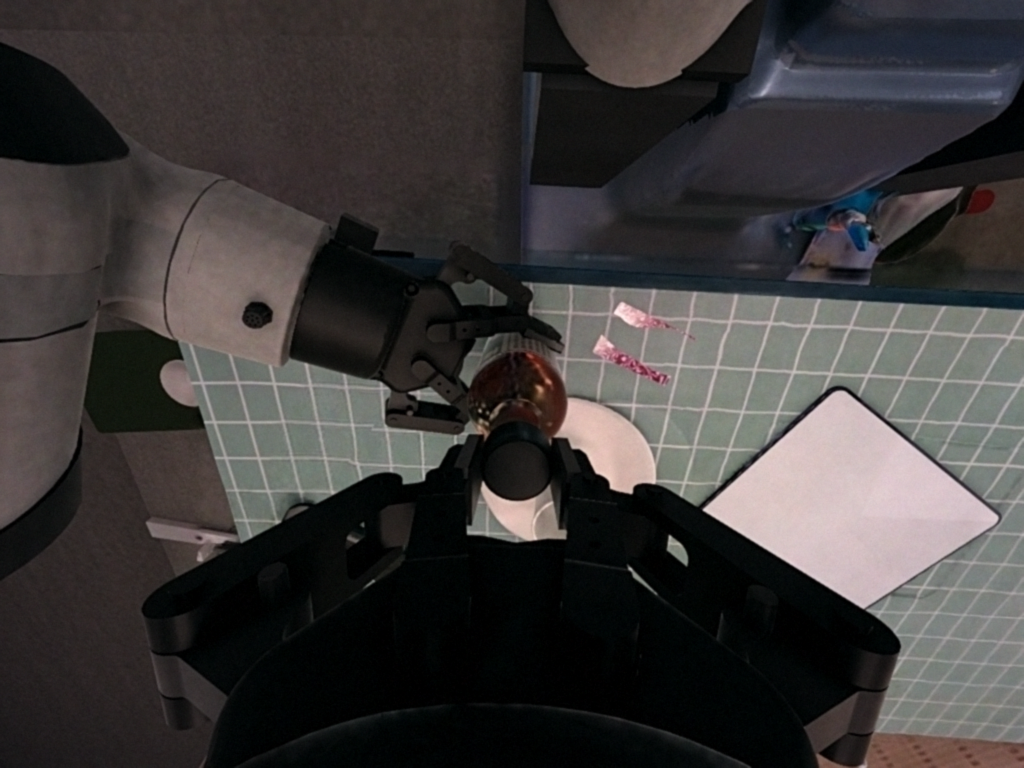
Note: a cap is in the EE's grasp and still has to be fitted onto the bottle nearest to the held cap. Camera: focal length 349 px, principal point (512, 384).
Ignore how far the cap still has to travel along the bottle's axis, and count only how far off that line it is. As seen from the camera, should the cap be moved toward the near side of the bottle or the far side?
far
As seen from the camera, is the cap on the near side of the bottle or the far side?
near
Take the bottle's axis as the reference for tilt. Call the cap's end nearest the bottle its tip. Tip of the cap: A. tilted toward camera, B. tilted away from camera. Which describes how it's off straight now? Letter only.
B
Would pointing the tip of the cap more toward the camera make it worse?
No
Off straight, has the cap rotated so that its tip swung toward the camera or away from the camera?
Away from the camera
